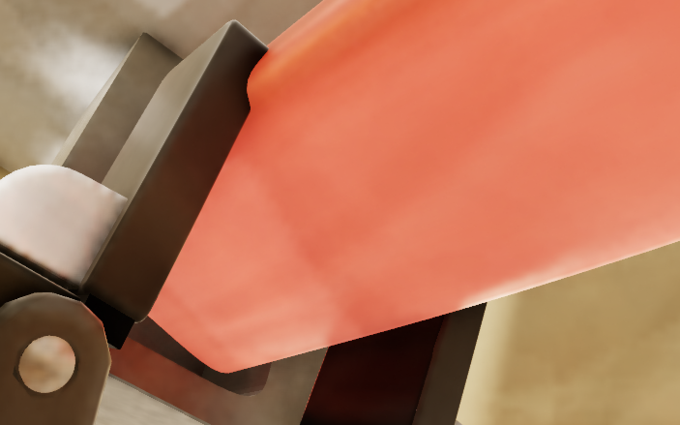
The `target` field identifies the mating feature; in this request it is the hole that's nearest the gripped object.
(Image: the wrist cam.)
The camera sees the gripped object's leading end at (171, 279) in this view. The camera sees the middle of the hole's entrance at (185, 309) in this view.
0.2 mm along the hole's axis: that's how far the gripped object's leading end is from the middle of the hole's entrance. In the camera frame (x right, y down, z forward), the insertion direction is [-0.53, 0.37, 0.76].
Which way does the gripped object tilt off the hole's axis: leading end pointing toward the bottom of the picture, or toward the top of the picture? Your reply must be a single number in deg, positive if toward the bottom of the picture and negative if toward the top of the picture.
0

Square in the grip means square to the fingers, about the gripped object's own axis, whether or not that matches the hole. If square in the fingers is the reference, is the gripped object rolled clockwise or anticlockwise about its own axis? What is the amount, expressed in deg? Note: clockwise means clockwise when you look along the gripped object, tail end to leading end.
12° clockwise

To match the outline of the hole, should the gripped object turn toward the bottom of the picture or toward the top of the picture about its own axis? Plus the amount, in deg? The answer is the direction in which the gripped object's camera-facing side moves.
12° down

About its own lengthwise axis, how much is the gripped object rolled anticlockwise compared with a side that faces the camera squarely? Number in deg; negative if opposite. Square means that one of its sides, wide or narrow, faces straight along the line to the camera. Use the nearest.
23

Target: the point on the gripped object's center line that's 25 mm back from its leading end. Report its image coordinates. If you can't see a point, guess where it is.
(240, 241)

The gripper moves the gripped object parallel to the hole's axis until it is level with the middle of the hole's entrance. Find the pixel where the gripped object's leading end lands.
(170, 279)
